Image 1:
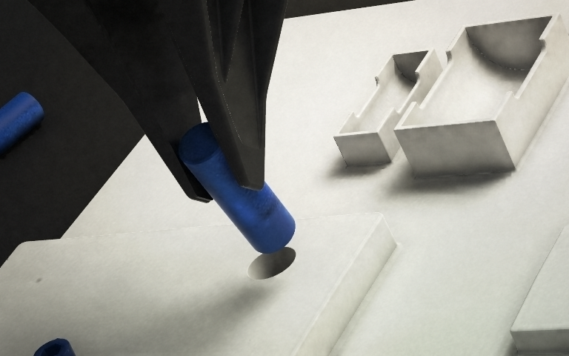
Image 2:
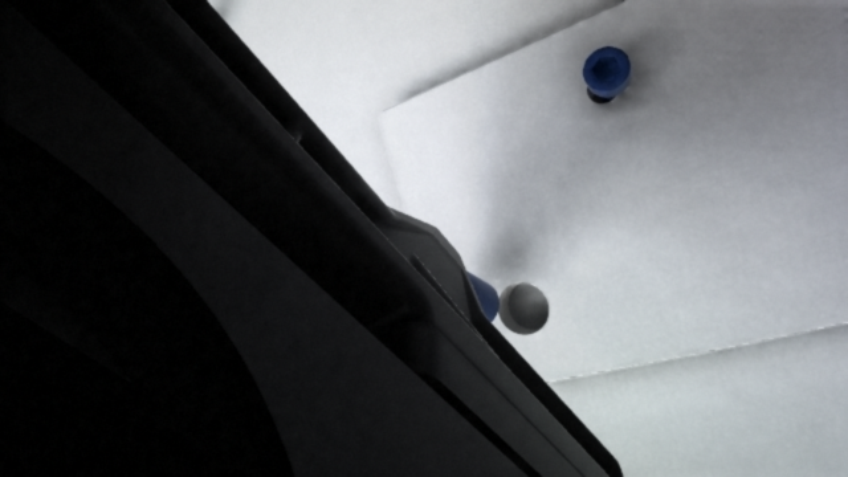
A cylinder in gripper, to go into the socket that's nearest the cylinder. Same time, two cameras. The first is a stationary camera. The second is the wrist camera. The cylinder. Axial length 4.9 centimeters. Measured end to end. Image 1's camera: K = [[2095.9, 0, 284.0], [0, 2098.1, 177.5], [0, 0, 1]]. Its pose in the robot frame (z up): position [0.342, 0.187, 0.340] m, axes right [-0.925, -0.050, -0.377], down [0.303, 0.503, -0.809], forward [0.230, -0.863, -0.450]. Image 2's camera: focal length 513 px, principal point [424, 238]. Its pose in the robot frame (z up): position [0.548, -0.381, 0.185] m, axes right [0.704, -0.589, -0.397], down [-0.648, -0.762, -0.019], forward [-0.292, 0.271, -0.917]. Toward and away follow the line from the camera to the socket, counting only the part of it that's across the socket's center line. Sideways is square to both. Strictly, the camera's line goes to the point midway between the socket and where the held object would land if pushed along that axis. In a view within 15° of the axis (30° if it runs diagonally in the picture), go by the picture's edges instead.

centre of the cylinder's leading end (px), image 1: [273, 233]
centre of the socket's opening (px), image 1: [271, 262]
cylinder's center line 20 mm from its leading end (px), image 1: [244, 197]
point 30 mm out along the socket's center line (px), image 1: [234, 186]
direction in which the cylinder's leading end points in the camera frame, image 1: [0.44, 0.57, 0.70]
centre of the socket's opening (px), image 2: [522, 308]
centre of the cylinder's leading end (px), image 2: [475, 305]
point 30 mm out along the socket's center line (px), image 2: [498, 320]
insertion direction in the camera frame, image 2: [0.40, 0.02, 0.92]
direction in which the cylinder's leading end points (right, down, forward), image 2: [0.52, 0.32, 0.79]
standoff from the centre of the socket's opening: 14.6 mm
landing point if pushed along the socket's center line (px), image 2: [489, 301]
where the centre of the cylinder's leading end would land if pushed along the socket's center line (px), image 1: [291, 270]

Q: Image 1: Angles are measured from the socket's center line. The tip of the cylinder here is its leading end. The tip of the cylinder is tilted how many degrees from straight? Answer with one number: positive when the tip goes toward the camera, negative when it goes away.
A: -18°

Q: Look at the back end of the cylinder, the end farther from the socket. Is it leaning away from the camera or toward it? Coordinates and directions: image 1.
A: Toward it

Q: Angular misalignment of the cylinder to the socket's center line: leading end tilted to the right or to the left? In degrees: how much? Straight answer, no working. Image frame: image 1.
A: 9° right

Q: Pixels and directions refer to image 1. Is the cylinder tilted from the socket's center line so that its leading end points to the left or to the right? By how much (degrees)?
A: 9° right

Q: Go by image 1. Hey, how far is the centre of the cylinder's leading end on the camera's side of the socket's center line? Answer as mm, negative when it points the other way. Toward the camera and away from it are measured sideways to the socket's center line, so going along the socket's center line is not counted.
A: 10.3

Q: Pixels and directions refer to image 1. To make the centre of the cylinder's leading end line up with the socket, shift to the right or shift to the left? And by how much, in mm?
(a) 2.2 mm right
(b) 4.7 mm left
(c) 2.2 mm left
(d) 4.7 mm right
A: b

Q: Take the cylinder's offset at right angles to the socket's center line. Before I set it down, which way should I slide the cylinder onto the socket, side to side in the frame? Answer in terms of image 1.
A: Left

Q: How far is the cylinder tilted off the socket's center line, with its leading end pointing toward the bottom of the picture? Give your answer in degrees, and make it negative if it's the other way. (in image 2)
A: 20

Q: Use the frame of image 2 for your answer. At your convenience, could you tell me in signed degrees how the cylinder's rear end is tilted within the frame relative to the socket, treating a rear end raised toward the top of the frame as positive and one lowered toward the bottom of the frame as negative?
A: +20°
